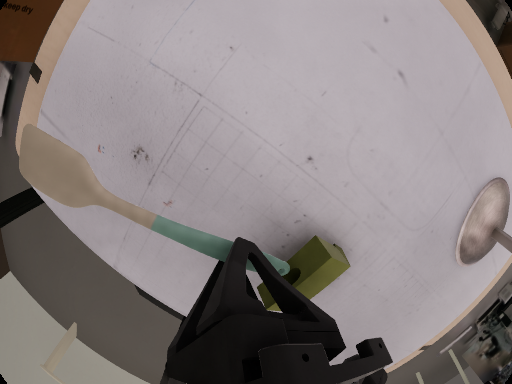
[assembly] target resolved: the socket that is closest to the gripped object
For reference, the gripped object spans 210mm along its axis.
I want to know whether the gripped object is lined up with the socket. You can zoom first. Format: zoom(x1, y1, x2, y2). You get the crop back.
zoom(250, 230, 350, 330)
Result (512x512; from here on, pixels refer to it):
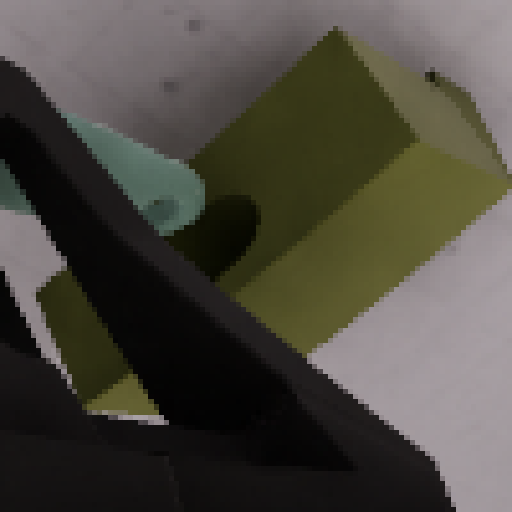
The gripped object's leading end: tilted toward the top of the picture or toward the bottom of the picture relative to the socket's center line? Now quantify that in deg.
0 degrees
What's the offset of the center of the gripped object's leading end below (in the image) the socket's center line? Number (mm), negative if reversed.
-5.1
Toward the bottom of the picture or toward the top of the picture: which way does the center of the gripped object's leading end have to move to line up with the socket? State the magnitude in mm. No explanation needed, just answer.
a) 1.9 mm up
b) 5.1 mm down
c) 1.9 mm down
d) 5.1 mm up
b
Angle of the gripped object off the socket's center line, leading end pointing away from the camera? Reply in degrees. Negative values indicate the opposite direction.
-12
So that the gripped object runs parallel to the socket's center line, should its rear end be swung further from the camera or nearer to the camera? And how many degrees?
12 degrees nearer
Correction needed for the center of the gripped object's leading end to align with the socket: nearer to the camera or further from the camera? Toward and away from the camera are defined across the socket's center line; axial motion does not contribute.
Further
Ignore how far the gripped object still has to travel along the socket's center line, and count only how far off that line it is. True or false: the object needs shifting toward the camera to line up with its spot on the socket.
False
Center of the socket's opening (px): (204, 247)
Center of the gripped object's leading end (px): (195, 211)
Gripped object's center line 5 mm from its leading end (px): (172, 204)
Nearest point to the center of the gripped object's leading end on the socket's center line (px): (168, 238)
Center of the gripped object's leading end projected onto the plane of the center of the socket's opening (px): (230, 221)
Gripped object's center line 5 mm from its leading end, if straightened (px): (176, 206)
